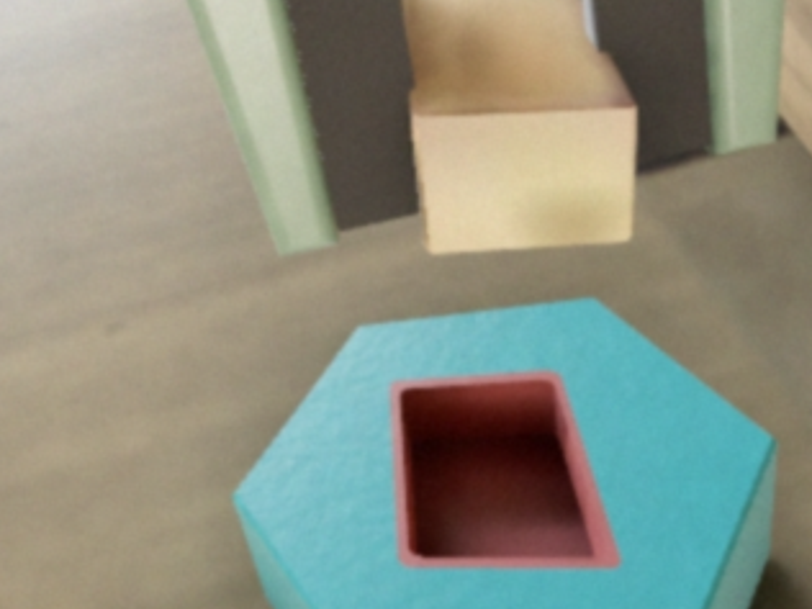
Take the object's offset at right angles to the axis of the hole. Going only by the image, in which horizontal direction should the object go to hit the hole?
Leftward
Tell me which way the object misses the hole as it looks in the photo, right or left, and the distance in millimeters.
Right, 4.3 millimeters
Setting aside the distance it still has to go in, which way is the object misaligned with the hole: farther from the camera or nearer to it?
Farther
